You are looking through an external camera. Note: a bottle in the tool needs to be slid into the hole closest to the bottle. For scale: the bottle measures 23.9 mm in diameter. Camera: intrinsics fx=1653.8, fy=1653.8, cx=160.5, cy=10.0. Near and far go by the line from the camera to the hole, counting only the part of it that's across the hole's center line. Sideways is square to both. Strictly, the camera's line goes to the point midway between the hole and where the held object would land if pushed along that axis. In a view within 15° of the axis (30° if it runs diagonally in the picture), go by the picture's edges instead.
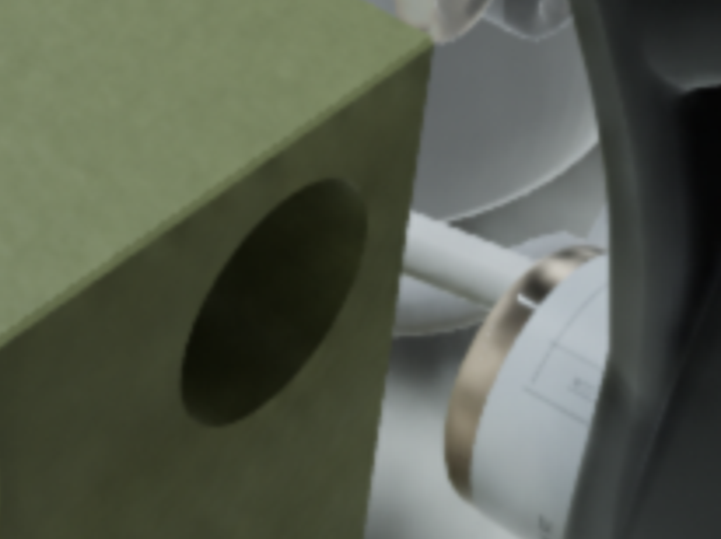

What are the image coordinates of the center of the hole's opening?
(278,303)
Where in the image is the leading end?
(521,367)
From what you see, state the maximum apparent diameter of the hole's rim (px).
286 px
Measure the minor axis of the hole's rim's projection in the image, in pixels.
123 px
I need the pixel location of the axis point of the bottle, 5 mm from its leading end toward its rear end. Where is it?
(573,396)
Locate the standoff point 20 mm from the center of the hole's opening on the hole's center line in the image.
(467,432)
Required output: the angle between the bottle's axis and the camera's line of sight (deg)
66°
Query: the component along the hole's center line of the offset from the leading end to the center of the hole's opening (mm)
19.9 mm
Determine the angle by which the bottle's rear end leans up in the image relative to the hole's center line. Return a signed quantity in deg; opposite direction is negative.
3
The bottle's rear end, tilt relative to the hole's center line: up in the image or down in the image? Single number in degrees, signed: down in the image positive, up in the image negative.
-3
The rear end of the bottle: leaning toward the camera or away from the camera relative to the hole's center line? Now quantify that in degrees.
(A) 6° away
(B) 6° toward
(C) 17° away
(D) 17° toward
B
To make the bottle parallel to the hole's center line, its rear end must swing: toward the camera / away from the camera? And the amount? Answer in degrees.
Away, 6°
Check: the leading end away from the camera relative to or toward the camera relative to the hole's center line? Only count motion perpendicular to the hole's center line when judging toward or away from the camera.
Away
